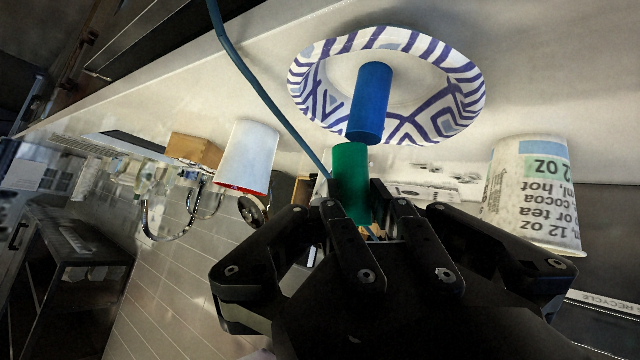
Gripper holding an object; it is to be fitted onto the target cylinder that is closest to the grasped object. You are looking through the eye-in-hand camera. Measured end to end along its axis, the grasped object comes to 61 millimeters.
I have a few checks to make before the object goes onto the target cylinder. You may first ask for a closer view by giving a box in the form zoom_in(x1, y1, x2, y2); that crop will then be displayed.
zoom_in(280, 70, 450, 240)
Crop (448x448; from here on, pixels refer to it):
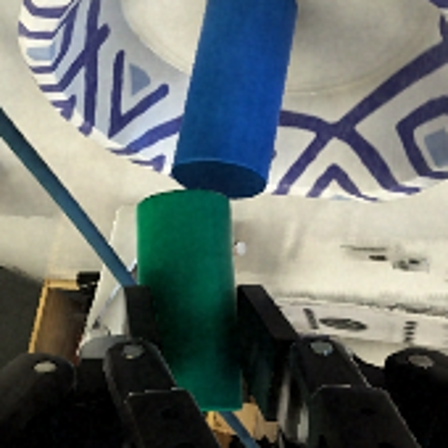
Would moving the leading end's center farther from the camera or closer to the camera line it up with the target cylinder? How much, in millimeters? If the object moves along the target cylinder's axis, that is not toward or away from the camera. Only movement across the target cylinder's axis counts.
farther, 2 mm
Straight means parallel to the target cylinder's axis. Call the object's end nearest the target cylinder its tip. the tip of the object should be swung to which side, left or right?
right
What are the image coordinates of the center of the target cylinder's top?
(217, 181)
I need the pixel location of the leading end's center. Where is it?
(182, 205)
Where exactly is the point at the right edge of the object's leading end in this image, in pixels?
(230, 203)
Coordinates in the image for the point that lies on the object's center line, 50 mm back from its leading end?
(190, 373)
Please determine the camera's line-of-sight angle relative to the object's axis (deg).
71 degrees
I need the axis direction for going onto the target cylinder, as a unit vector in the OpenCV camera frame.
[0.22, -0.96, 0.18]
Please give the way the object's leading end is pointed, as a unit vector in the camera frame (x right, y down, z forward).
[-0.02, -0.98, 0.21]
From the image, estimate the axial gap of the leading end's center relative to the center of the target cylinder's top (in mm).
10 mm
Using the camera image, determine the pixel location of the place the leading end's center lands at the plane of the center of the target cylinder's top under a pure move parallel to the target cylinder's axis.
(188, 174)
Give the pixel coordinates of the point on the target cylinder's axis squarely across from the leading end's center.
(211, 212)
